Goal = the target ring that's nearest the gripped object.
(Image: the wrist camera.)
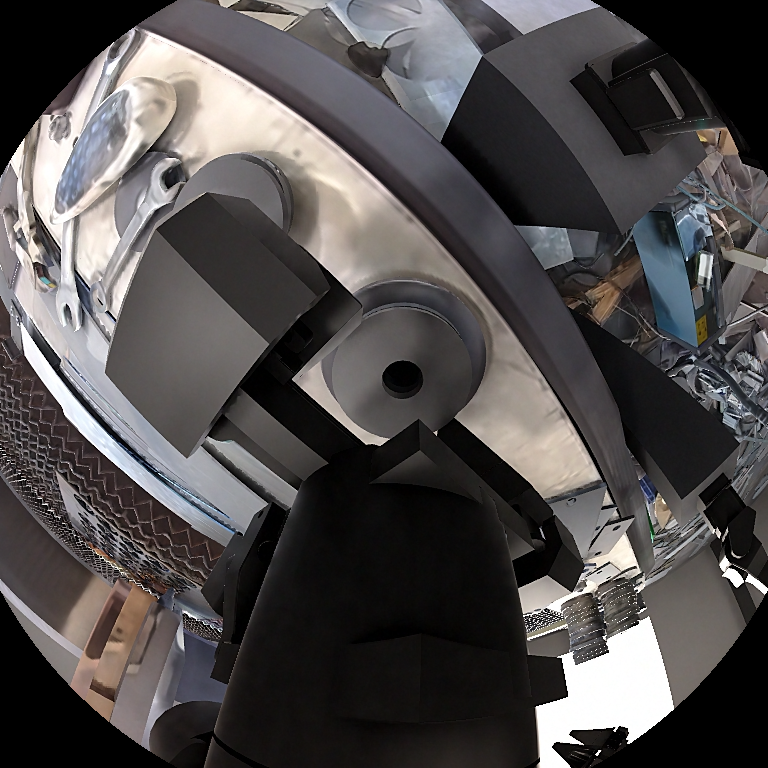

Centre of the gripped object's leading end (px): x=402, y=374
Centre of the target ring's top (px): x=403, y=370
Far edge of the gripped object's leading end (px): x=401, y=432
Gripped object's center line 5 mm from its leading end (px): x=402, y=378
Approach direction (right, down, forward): [0.06, -0.49, 0.87]
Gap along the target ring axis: 7 mm
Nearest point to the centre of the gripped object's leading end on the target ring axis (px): x=403, y=375
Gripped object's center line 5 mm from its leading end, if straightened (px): x=402, y=379
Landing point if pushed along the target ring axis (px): x=402, y=369
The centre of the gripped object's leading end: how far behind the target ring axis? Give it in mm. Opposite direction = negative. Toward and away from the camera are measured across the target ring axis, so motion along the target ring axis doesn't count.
0
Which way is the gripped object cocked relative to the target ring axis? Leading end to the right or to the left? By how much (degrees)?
Left, 2°
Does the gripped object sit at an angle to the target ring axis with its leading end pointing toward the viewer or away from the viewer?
Away
